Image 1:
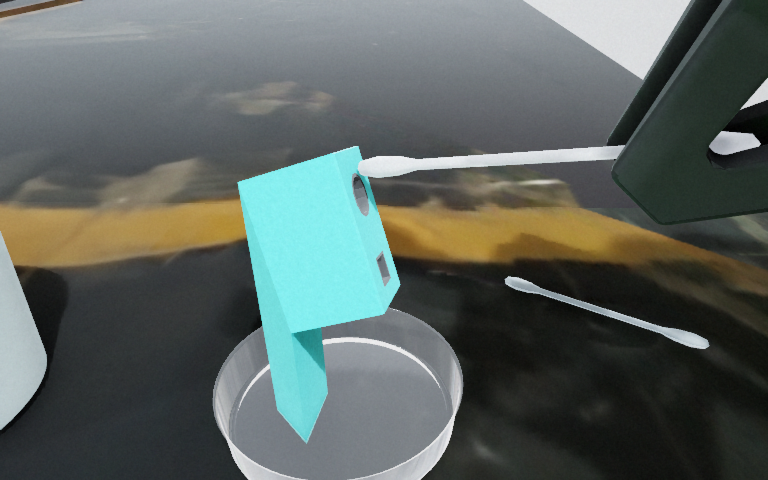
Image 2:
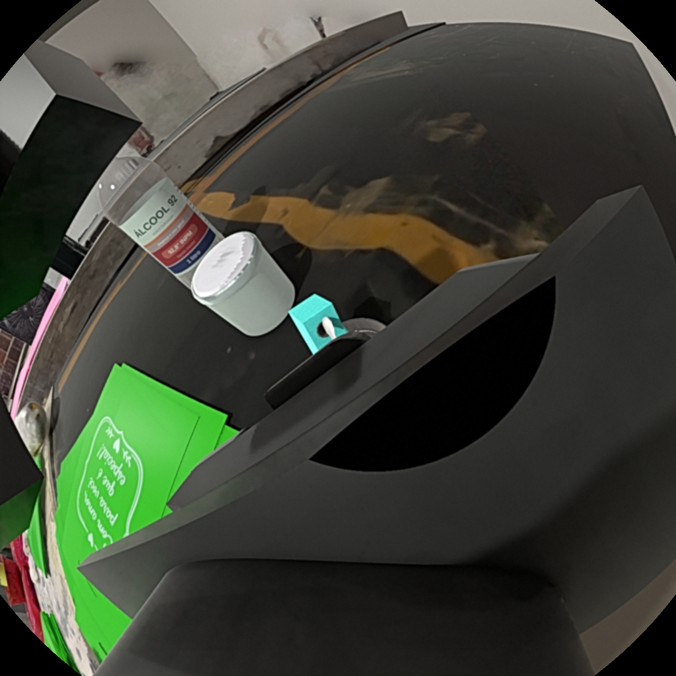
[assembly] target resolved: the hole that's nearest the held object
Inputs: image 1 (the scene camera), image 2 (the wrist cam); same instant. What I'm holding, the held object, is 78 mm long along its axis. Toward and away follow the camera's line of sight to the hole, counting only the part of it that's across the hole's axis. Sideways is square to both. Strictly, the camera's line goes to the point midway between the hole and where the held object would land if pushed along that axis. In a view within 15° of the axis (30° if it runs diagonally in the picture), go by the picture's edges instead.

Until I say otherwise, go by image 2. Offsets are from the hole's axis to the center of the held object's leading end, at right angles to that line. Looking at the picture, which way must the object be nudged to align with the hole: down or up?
Down

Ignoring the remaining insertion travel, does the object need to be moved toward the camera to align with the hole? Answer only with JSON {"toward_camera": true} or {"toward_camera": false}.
{"toward_camera": false}

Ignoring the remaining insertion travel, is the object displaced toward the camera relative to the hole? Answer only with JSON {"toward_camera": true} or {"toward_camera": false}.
{"toward_camera": true}

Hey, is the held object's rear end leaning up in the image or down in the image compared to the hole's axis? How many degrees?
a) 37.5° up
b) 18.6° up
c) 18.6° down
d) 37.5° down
c

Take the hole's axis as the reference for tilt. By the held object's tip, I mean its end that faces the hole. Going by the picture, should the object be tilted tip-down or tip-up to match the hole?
tip-down
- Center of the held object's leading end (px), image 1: [357, 168]
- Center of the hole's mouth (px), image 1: [360, 194]
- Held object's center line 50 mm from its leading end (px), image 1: [579, 154]
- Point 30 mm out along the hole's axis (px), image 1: [486, 159]
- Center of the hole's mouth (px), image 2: [325, 329]
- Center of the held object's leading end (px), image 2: [324, 318]
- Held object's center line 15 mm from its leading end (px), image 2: [332, 334]
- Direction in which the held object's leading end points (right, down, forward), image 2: [-0.29, -0.60, 0.74]
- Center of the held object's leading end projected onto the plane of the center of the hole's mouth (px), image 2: [324, 318]
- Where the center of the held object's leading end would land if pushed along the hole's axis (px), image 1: [355, 168]

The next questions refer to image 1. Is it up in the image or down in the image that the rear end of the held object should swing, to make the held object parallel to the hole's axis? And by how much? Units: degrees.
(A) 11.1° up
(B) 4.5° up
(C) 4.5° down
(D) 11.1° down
A

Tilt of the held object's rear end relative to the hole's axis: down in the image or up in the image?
Down

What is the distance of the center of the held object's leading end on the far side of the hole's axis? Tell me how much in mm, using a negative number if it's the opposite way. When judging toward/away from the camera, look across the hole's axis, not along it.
2.1
